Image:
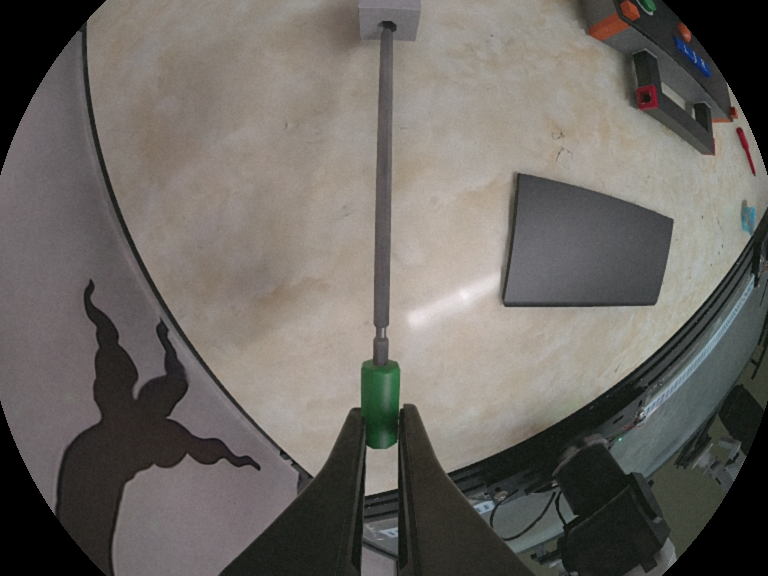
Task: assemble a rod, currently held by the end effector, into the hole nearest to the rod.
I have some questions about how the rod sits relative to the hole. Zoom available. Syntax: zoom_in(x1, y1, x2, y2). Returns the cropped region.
zoom_in(340, 0, 440, 100)
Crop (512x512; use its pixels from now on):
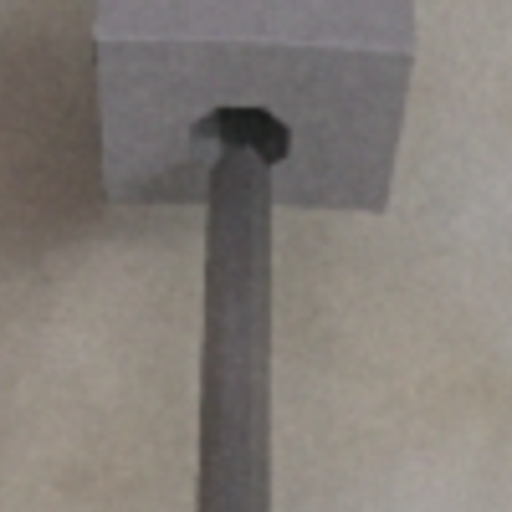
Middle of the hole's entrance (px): [239, 140]
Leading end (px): [240, 151]
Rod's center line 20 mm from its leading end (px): [237, 306]
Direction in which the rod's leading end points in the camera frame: [0.02, -1.00, -0.08]
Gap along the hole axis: 3.6 mm

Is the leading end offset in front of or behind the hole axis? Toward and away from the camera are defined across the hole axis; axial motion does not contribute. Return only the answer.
In front

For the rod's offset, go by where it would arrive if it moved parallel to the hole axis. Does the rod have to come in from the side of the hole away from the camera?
No

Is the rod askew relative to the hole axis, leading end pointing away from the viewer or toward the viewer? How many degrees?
0.6° away

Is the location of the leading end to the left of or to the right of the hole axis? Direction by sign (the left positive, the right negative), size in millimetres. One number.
-0.1

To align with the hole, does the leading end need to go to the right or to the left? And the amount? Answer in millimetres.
0.1 mm left
